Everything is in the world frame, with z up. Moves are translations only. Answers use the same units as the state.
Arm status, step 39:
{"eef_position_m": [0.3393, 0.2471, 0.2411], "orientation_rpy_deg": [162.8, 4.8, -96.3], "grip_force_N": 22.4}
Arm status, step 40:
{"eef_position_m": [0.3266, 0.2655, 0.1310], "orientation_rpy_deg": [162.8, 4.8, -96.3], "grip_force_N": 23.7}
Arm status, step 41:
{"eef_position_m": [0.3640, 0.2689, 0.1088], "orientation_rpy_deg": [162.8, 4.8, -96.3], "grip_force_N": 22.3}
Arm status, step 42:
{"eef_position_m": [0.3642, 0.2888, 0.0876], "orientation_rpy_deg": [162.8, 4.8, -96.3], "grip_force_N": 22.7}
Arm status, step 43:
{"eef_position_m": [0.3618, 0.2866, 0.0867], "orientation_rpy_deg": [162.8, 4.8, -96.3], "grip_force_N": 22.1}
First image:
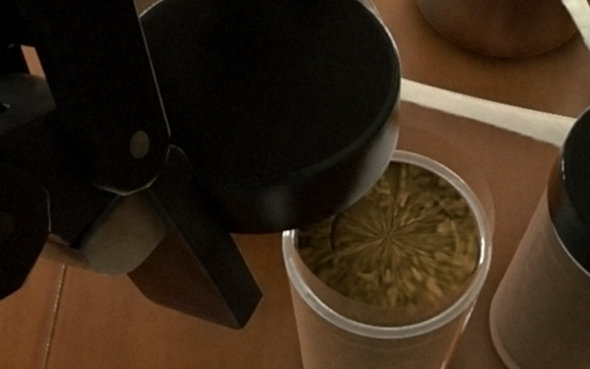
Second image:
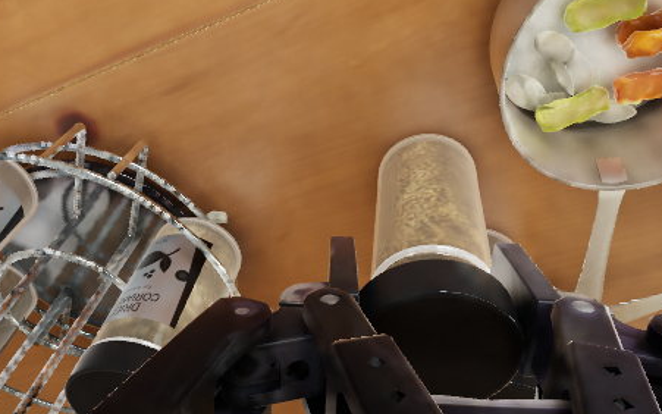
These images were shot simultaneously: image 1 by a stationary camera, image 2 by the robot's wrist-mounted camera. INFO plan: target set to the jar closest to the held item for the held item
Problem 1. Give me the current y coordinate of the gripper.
0.2866
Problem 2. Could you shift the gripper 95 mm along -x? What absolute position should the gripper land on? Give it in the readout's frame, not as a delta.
[0.2668, 0.2866, 0.0867]
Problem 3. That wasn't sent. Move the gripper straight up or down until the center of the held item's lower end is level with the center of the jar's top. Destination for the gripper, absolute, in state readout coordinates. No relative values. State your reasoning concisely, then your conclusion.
Now at [0.3618, 0.2866, 0.0867]
Move by [0.0000, 0.0000, -0.0319]
x: 0.3618 + 0.0000 = 0.3618
y: 0.2866 + 0.0000 = 0.2866
z: 0.0867 - 0.0319 = 0.0548
Answer: [0.3618, 0.2866, 0.0548]
